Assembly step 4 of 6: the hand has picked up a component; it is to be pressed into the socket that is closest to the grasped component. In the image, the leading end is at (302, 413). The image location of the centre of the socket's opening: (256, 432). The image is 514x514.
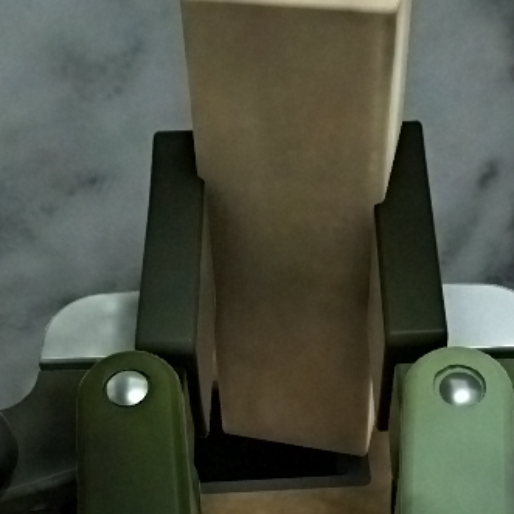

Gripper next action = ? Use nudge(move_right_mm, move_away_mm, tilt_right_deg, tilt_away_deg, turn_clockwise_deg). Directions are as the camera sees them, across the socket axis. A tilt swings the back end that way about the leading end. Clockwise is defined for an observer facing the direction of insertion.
nudge(-8.0, -1.3, 0, 0, -16)
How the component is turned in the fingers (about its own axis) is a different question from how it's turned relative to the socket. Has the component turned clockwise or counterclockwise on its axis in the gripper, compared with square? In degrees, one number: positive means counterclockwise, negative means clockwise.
-13
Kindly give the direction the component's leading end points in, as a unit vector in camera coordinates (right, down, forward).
[0.08, 0.64, 0.76]
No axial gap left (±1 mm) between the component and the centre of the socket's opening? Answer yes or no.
no
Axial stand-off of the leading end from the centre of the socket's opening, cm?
0.3 cm
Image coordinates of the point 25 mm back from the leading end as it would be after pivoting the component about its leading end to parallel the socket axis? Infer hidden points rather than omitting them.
(301, 304)
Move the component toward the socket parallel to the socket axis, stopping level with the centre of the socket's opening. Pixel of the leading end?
(302, 424)
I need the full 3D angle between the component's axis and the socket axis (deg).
0°
